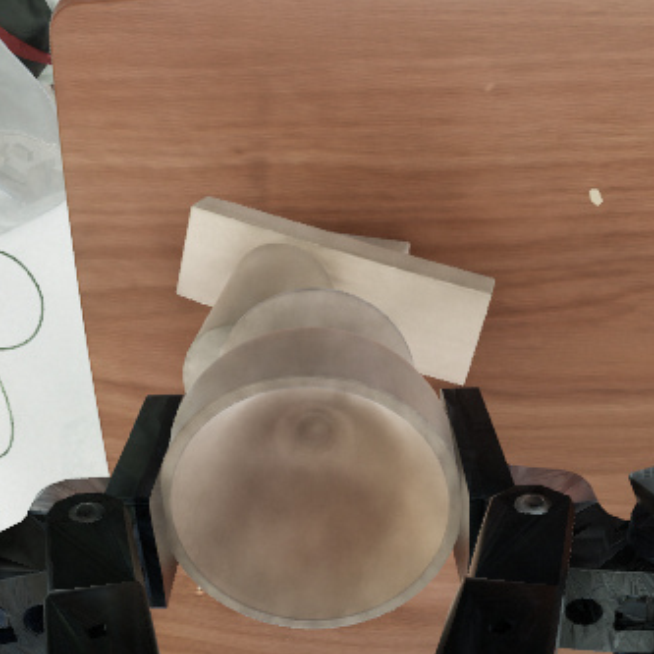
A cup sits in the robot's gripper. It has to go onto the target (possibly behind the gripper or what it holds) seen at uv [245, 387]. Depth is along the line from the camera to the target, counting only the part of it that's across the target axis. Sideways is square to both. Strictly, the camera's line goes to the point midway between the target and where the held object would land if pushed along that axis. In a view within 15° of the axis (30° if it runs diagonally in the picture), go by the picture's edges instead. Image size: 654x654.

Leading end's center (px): (316,378)
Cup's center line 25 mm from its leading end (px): (313,426)
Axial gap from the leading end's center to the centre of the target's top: 0.0056 m
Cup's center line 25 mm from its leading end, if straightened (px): (279,432)
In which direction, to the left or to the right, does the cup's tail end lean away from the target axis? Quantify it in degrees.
9.9° right
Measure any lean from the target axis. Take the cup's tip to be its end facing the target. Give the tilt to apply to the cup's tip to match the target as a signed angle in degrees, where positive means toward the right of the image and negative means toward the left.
+9.9°
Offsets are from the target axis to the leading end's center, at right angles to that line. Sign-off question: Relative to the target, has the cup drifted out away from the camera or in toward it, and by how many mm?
In toward the camera, 16.1 mm
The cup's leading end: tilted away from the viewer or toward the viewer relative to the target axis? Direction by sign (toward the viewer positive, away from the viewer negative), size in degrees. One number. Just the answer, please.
-11.7
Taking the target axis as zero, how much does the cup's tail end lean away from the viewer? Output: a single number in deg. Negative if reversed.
-11.7
